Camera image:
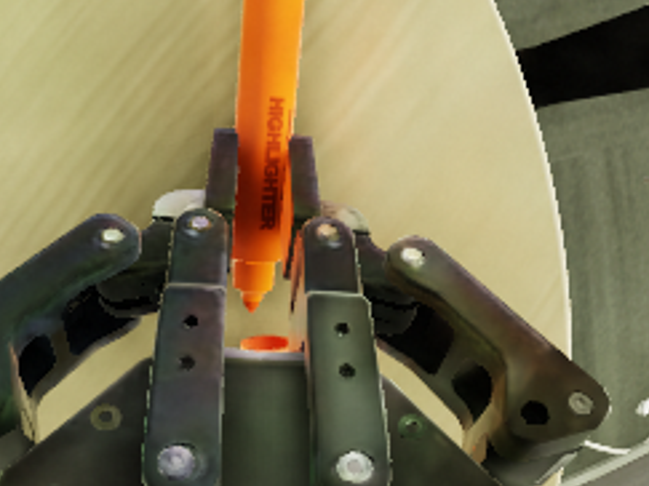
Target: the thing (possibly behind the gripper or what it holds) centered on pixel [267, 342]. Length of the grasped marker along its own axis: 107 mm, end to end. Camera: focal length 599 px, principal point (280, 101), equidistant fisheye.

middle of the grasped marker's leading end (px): (250, 314)
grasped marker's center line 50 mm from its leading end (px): (262, 144)
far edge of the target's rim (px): (267, 336)
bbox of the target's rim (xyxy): [247, 336, 288, 349]
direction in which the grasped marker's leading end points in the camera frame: [-0.07, 1.00, 0.01]
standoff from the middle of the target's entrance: 9 mm
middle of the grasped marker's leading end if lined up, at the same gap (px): (266, 314)
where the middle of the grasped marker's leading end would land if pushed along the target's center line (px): (251, 343)
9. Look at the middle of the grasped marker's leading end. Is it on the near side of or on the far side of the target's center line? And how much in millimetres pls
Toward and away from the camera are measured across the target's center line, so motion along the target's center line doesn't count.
Can't tell exactly from this view: somewhere between 8 mm to the near side and 3 mm to the far side. I'd look again from closer, or from another side.
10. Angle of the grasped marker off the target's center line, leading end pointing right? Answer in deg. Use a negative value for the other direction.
-5
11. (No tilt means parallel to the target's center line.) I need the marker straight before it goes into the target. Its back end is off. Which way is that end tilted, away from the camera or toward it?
Toward the camera.
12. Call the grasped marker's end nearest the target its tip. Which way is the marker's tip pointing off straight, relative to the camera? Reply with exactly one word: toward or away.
away
